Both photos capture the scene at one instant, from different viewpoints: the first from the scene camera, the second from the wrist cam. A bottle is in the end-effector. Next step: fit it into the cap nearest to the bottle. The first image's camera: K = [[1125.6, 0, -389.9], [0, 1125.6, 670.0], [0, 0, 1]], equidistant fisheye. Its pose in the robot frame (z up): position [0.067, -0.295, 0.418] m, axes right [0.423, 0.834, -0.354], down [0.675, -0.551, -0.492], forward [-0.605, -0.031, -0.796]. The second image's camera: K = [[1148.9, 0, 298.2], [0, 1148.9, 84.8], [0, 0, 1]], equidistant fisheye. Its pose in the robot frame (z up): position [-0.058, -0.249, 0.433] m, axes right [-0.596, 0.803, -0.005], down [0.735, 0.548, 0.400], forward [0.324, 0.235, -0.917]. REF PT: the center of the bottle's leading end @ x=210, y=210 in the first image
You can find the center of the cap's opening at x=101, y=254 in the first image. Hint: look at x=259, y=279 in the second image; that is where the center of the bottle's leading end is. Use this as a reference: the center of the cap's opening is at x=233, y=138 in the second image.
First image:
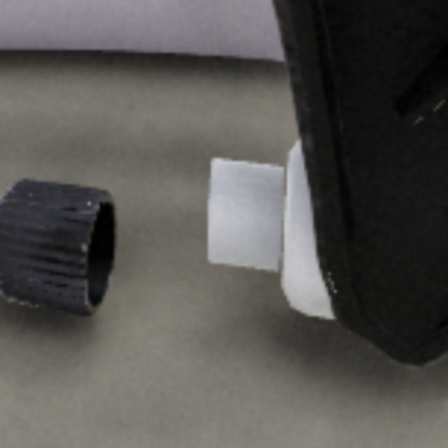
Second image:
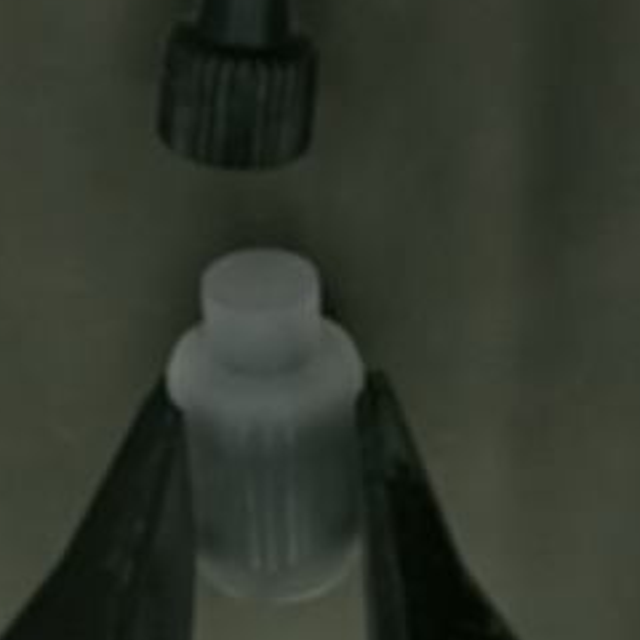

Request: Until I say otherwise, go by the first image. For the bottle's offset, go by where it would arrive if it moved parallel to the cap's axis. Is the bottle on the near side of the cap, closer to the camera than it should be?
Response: Yes
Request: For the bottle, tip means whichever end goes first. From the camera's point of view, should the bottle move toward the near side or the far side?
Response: Toward the far side.
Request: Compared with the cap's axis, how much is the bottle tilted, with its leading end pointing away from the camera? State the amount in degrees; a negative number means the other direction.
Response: -6
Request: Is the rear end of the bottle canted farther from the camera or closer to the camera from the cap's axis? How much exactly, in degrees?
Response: Farther, 6°
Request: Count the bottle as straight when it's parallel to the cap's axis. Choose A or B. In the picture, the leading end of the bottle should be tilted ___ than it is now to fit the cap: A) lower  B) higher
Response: B
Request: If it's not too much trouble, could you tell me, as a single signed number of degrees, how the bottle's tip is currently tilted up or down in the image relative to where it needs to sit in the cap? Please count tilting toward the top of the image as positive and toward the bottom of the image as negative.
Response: -5°
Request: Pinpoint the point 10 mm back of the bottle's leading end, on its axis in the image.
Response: x=296, y=221
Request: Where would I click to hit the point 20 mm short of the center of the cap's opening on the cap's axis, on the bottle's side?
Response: x=265, y=288
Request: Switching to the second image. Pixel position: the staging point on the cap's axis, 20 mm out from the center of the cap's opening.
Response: x=218, y=300
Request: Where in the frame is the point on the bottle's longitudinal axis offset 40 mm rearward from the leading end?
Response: x=274, y=548
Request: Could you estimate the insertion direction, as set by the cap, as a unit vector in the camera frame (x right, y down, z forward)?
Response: [0.11, -0.91, -0.39]
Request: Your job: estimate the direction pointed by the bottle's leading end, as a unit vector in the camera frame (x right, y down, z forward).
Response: [-0.03, -0.91, -0.40]
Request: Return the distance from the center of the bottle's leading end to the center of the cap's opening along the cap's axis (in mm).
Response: 12.5 mm
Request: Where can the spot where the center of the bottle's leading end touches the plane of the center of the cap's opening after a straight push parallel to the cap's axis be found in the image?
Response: x=271, y=172
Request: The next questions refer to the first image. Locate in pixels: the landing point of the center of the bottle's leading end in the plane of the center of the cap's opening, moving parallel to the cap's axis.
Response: x=106, y=191
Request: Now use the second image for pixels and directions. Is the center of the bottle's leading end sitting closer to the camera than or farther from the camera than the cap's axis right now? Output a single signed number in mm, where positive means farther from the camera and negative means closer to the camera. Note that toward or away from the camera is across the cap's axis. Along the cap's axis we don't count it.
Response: -6.4
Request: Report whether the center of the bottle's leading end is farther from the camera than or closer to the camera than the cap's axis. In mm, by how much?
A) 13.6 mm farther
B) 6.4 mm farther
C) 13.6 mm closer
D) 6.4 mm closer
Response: D
